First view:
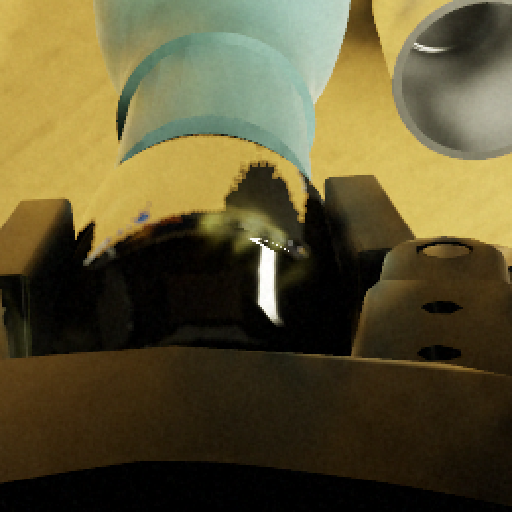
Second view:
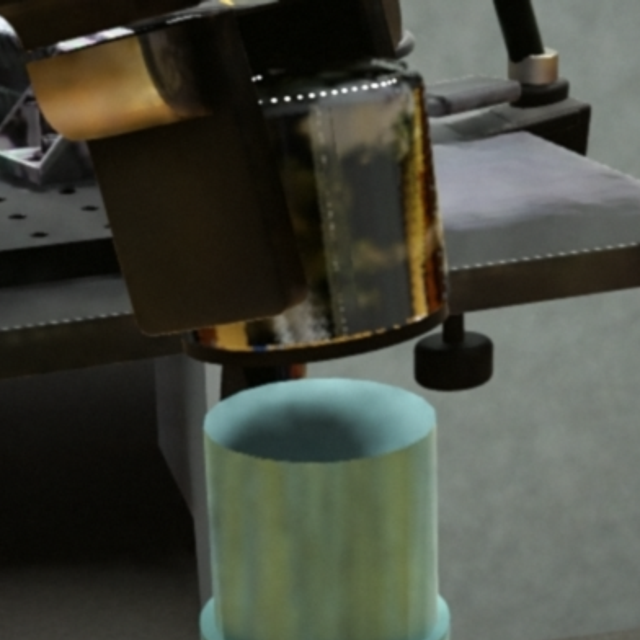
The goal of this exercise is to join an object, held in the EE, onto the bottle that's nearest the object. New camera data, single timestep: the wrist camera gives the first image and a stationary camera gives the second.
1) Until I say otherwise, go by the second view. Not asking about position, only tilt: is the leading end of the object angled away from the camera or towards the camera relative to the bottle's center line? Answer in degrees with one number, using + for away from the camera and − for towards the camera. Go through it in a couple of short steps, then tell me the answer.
If it were straight, the object would be seen about 72° from end-on
It's seen about 76° from end-on
Its back end leans 76 - 72 = 4° away from the camera, so its leading end points towards the camera
Final answer: -4
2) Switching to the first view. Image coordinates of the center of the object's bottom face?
(208, 251)
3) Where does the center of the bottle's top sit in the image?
(210, 209)
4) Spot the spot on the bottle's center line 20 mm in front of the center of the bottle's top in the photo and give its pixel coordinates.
(207, 281)
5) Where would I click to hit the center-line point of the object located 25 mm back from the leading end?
(203, 330)
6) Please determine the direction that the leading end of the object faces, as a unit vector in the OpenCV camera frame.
[0.00, -0.31, 0.95]
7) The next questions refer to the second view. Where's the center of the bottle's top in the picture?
(319, 416)
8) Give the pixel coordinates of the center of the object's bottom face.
(316, 330)
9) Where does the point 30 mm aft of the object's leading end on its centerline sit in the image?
(281, 109)
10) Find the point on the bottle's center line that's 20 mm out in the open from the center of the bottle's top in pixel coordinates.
(317, 277)
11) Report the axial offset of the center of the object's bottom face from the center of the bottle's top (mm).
12.6 mm
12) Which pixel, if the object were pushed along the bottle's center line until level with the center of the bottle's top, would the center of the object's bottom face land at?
(317, 417)
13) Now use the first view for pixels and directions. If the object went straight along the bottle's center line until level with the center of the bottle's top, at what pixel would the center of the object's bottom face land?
(210, 208)
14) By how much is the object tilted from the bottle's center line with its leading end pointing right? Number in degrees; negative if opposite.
0
